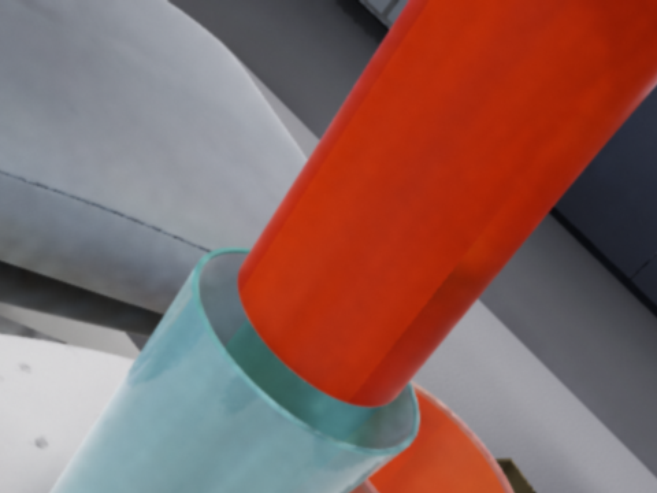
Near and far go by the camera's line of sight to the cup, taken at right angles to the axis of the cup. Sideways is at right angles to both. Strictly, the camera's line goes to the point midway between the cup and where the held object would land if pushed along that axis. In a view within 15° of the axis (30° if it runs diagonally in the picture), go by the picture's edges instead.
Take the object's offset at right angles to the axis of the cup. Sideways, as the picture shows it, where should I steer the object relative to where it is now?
Further right
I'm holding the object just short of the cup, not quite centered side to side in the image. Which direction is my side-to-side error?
Leftward.
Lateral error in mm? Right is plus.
-0.7 mm
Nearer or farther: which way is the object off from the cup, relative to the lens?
Nearer
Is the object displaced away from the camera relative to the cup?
No
